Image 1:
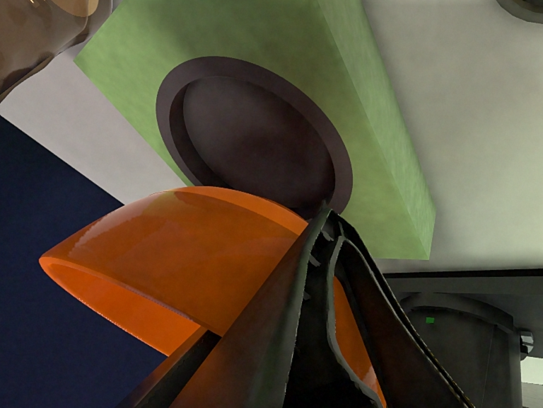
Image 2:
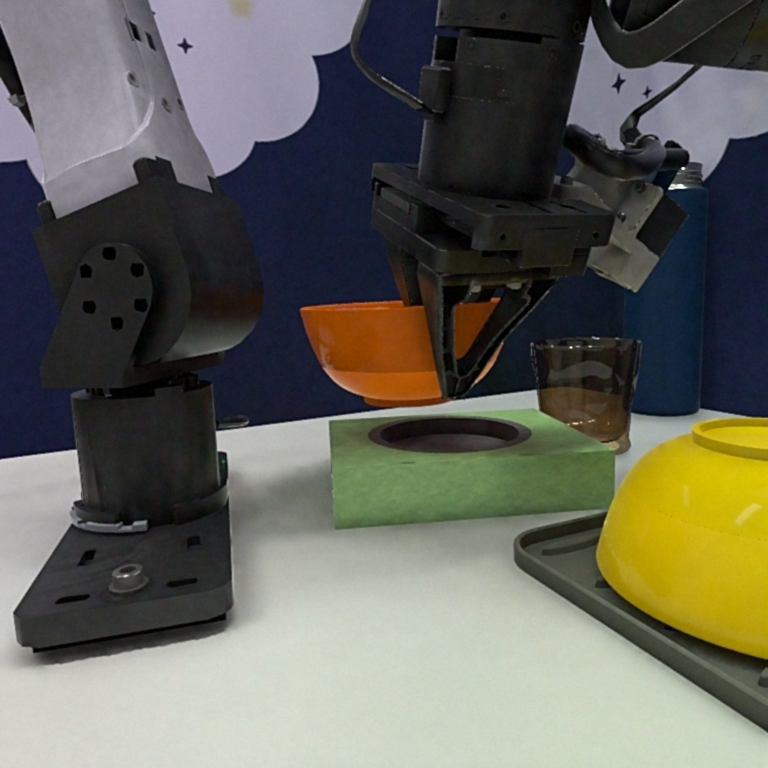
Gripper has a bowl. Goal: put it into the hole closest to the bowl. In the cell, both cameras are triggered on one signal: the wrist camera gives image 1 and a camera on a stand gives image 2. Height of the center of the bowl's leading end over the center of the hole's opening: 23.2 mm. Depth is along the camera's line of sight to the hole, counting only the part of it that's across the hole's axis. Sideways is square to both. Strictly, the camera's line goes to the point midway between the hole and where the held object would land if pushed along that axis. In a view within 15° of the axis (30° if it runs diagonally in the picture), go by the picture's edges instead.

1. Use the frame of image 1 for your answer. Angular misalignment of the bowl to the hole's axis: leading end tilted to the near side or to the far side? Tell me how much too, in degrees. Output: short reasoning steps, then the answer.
If it were straight, the bowl would be seen about 62° from end-on
It's seen about 61° from end-on
Its rear end leans 62 - 61 = 1° to the near side, so its leading end points to the far side
So: far side, 1°

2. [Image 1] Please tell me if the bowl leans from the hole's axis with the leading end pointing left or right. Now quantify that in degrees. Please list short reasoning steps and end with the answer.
Leading end at (267, 236)
30 mm back along its center line: (236, 297)
If it were straight, that would be at (234, 296)
The difference has a component of 1.1 px right
At about 2.59 px/mm, that's 1.1 / 2.59 = 0.4 mm
Its rear end leans asin(0.4 / 30) = 1° that way, so its leading end points left
So: left, 1°

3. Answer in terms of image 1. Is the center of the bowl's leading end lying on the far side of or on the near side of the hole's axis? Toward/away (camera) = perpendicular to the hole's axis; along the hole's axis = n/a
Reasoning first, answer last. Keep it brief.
Image 1: leading end at (267, 236), hole at (247, 163)
Image 2: leading end at (409, 398), hole at (448, 431)
Let g be the gap along the axis, d the offset away from image 1's camera, and s the offset to the right in image 1
s ≈ 24.9 mm
In image 1 it looks 20.6 mm out along the axis: 0.79 g + 0.61 d - 0.07 s = 20.6
In image 2 it looks -21.9 mm across the axis (right is positive): -0.72 d - 0.69 s = -21.9
Solving: g = 23.2 mm, d = 6.6 mm
So: far side
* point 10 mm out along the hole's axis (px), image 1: (237, 178)
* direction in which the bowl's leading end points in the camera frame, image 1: [0.40, -0.72, 0.56]
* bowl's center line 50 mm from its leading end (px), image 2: (406, 311)
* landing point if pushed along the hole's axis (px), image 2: (411, 437)
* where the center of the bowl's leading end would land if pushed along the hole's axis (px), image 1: (287, 198)
